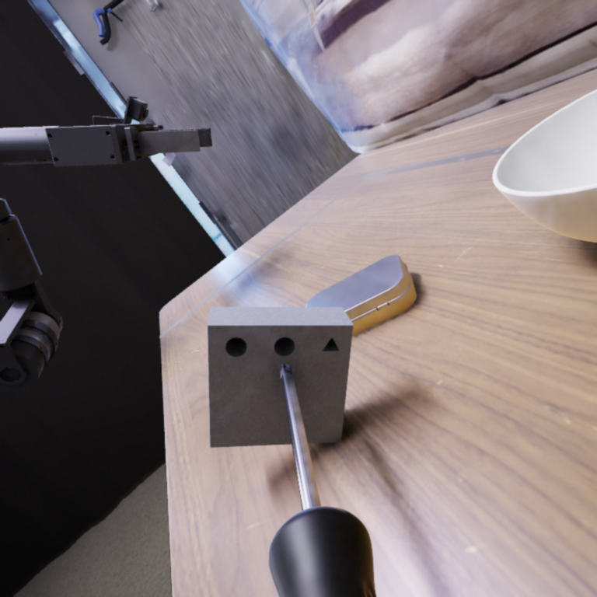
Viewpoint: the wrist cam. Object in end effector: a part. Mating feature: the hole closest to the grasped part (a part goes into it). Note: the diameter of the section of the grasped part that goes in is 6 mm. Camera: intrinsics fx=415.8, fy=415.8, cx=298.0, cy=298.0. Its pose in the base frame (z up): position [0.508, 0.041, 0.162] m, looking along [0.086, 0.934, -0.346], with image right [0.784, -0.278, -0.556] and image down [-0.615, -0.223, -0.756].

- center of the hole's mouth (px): (284, 346)
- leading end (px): (284, 364)
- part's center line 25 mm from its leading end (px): (289, 390)
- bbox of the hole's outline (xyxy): [274, 337, 294, 356]
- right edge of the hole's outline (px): (294, 344)
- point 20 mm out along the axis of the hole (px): (288, 365)
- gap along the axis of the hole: 5 mm
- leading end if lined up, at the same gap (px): (285, 351)
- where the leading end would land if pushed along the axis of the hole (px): (283, 360)
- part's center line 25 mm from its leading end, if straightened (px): (289, 390)

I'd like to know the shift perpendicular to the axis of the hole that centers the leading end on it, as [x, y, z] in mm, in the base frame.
[4.8, -0.9, 6.2]

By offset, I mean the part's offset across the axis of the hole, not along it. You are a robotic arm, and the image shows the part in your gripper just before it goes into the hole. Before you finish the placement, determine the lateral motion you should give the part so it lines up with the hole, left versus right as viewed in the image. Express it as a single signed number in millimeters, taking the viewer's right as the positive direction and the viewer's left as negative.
+2 mm

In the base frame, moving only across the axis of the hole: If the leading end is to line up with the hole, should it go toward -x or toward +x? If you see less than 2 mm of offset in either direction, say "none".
+x

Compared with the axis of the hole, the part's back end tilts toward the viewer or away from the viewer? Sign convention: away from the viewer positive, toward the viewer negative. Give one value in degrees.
-1

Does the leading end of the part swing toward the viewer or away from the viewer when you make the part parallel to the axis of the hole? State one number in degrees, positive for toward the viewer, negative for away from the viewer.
+1

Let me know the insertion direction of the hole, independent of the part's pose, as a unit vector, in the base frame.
[0.19, 0.98, 0.00]

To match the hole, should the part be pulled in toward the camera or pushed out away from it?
Pulled in
